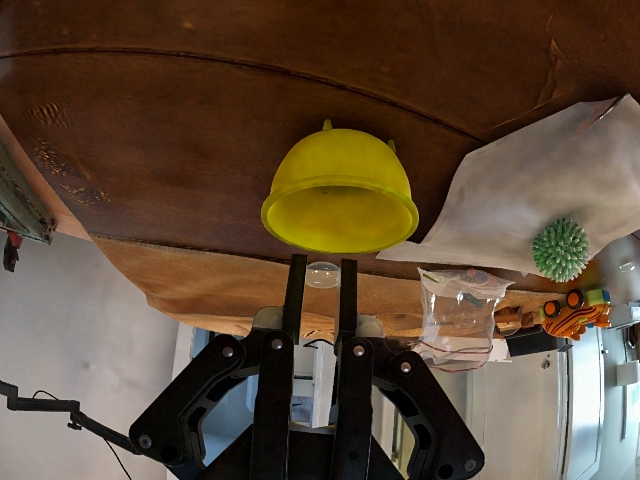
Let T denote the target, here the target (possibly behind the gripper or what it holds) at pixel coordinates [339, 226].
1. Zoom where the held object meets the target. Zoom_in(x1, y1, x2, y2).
zoom_in(190, 110, 440, 360)
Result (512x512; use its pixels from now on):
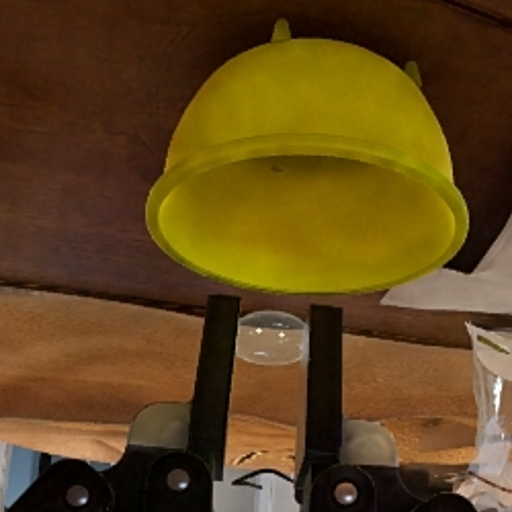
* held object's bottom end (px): [271, 318]
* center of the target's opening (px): [306, 239]
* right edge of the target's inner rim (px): [451, 246]
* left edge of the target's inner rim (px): [160, 233]
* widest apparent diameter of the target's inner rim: 297 px
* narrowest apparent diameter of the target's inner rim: 136 px
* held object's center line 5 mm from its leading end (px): [270, 337]
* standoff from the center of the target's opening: 3.9 mm
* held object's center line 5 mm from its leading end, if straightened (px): [270, 338]
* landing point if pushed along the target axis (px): [272, 303]

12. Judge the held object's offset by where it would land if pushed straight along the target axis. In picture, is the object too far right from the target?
No

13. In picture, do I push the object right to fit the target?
Yes

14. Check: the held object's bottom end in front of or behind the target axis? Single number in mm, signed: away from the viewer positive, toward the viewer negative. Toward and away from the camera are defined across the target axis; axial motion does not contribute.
34.2

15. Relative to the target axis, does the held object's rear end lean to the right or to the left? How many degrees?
right, 1°

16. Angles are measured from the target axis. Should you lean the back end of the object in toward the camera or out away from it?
away
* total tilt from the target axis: 10°
